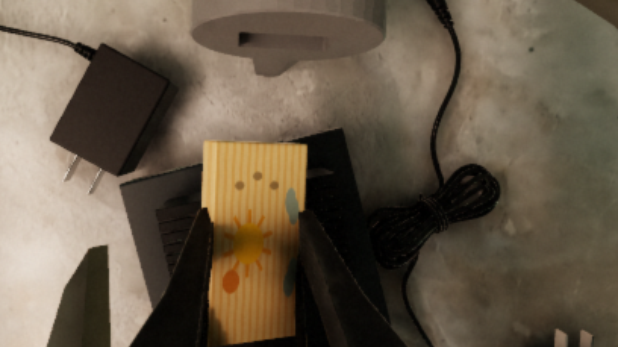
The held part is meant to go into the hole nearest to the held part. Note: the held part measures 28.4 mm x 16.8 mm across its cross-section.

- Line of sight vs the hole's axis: 76.1 deg
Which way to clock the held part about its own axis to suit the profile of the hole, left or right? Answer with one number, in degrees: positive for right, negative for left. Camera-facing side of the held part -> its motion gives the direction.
-15.9
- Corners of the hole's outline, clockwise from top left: (238, 32), (339, 37), (325, 51), (238, 46)
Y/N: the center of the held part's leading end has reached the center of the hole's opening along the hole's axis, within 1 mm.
No
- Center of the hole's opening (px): (285, 42)
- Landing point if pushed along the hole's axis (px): (258, 37)
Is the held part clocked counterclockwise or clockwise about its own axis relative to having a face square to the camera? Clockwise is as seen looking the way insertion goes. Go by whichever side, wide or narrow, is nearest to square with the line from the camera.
Clockwise
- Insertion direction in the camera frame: [0.04, -1.00, -0.03]
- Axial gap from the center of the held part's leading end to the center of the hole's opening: 31.7 mm
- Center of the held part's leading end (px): (254, 141)
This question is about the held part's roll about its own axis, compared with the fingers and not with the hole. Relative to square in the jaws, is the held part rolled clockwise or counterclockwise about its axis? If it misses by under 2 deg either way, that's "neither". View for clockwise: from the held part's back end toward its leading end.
Clockwise
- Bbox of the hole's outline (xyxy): [238, 32, 339, 51]
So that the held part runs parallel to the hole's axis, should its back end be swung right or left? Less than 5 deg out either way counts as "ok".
ok
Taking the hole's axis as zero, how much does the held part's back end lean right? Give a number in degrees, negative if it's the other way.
-0.1
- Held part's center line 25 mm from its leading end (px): (251, 222)
